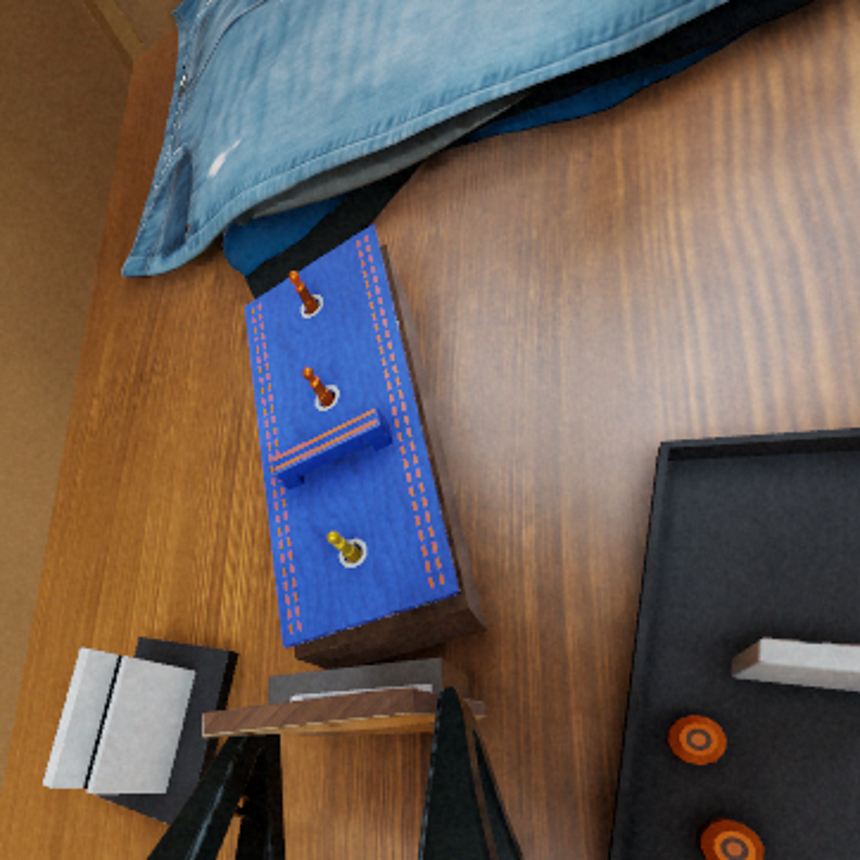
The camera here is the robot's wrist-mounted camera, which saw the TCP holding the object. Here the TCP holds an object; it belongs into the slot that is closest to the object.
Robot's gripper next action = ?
Tilt the object's back end 4° toward the top of the picture and 2° to the far side, pivoting on its leading end. Twist it 2° clockwise, as seen from its back end. Shift the object 0.0324 m to the far side. Then slide it straight in.
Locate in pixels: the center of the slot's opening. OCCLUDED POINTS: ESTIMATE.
(356, 700)
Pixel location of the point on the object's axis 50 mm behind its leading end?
(375, 716)
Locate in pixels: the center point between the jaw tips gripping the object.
(347, 710)
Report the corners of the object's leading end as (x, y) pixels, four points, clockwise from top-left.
(362, 716), (479, 703), (481, 718), (363, 729)
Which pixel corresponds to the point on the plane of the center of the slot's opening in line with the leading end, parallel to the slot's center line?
(420, 717)
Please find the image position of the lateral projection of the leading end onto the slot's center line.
(354, 699)
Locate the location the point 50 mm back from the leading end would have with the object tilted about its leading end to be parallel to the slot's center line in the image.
(372, 705)
